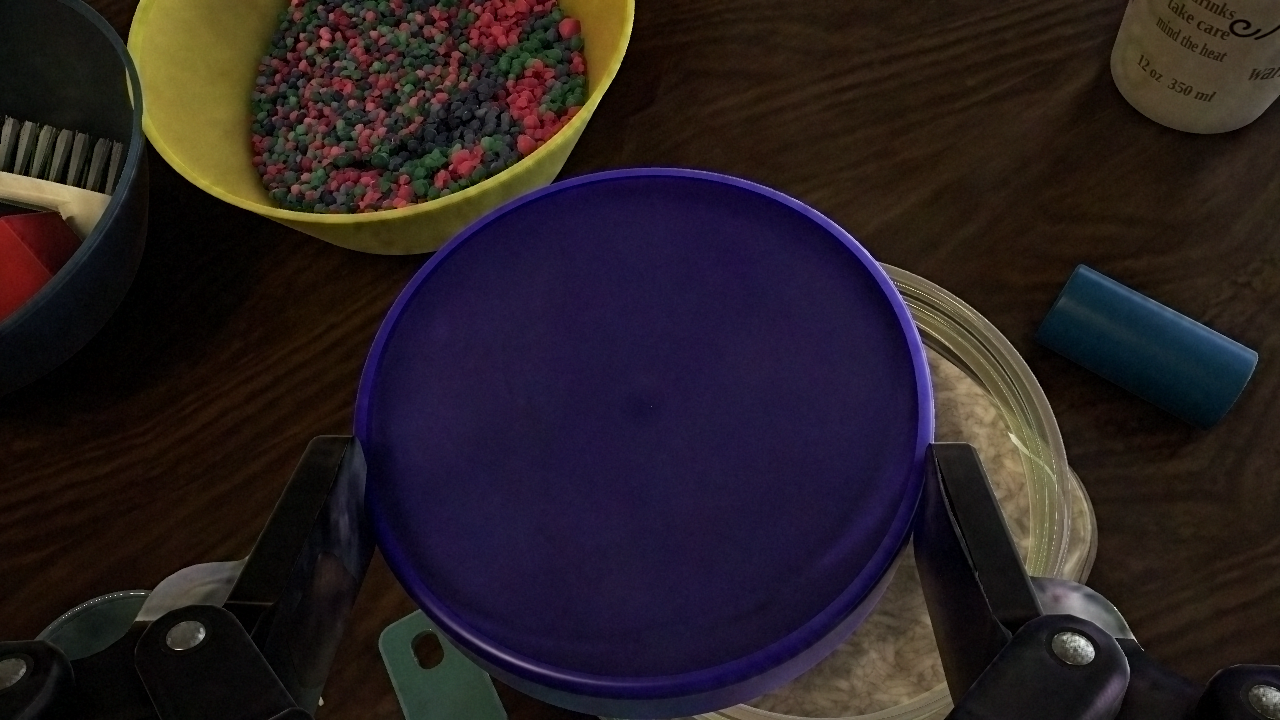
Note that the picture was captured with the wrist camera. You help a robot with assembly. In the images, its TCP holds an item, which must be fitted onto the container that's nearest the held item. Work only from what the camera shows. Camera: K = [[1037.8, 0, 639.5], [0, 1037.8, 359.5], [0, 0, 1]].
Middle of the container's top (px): (813, 464)
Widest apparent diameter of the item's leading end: 549 px
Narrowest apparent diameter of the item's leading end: 504 px
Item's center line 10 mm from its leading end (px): (643, 409)
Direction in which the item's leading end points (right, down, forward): [0.07, 0.47, 0.88]
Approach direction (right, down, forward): [0.05, 0.45, 0.89]
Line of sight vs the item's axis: 24 deg
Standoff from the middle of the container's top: 4 mm
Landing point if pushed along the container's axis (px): (648, 443)
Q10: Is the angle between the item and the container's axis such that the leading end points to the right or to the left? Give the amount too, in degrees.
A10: 2 deg right
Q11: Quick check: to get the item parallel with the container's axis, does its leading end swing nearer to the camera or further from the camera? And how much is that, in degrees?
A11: 1 deg further
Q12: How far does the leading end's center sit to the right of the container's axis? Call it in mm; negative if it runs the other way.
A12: -29
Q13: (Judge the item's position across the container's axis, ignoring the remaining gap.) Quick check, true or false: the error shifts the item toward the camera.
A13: False
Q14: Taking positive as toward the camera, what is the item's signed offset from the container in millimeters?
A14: -1 mm
